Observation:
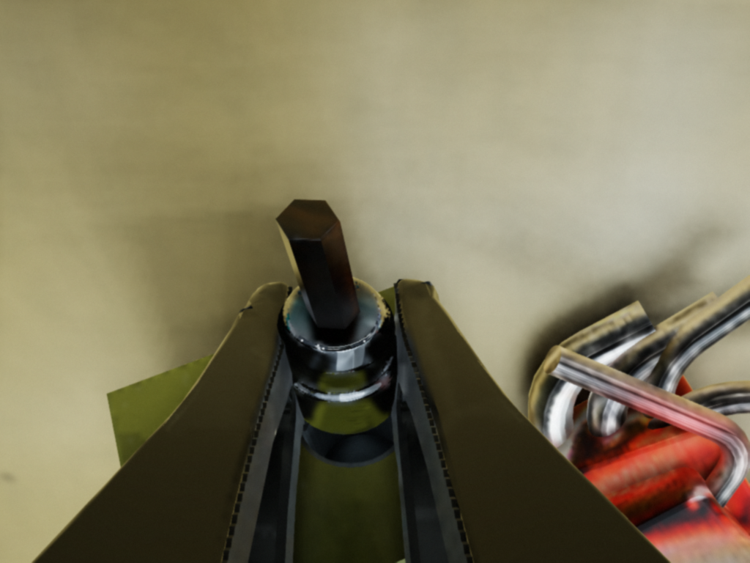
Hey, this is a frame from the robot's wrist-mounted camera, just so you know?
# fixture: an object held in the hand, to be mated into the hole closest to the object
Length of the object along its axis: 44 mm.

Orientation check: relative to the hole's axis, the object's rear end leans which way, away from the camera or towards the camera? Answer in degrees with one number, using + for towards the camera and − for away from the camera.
4
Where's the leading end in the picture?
[344, 388]
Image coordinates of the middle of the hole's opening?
[350, 415]
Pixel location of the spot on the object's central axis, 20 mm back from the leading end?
[332, 327]
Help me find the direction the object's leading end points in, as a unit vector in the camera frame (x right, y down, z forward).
[0.03, 0.49, 0.87]
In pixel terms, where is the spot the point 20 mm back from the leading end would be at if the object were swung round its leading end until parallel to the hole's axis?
[323, 318]
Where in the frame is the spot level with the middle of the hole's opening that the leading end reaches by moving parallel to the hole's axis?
[352, 415]
